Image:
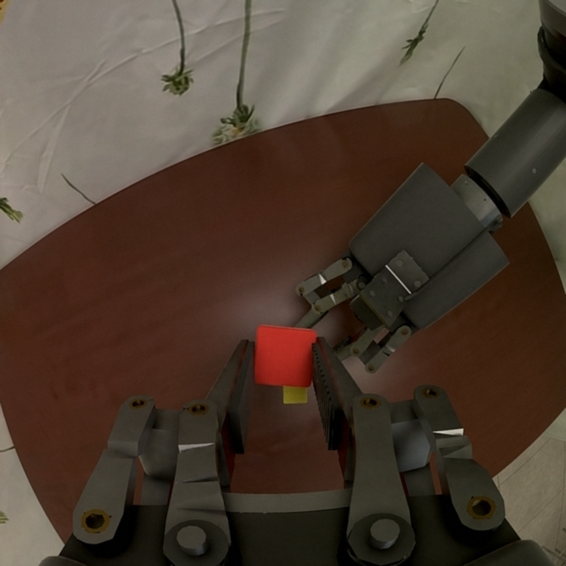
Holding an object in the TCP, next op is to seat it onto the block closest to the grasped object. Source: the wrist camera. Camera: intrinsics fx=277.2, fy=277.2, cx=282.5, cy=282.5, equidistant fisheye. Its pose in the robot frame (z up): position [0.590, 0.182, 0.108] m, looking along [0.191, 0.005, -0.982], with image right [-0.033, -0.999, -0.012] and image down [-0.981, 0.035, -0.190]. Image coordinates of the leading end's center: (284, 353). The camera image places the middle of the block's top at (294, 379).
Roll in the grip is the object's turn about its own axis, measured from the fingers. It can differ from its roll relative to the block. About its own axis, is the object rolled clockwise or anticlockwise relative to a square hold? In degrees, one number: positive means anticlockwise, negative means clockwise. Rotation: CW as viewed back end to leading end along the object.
-7
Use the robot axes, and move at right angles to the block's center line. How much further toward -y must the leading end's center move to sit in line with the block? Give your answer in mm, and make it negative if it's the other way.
5
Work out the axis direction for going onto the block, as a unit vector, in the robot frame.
[0.00, 0.00, -1.00]
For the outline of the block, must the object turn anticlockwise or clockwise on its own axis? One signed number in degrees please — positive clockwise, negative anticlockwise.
-7
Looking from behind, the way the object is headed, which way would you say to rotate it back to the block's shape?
Counterclockwise.
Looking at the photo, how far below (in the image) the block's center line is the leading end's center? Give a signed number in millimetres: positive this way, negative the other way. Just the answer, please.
-15
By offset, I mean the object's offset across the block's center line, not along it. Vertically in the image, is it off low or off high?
High
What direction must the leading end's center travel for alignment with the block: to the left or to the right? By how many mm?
Right, 6 mm
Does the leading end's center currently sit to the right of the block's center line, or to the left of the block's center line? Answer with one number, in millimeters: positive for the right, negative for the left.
-6
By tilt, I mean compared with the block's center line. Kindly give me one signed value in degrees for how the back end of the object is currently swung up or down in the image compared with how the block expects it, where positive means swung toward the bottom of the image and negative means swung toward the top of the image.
+3°
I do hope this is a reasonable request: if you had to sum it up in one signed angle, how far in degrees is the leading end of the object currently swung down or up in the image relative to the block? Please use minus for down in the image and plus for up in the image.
+3°
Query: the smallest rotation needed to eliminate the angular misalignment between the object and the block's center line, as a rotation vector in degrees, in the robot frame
[-1, 3, 0]
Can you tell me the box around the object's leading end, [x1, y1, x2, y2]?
[255, 324, 313, 381]
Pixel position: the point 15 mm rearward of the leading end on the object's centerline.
(284, 357)
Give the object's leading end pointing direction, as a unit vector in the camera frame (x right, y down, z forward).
[0.00, 0.13, 0.99]
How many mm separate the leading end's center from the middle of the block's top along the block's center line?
Unclear when looking along the axis: about 0 to 5 mm. A side view would help.
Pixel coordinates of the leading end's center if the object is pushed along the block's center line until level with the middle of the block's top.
(284, 353)
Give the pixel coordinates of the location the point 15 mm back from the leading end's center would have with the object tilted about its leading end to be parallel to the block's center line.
(284, 355)
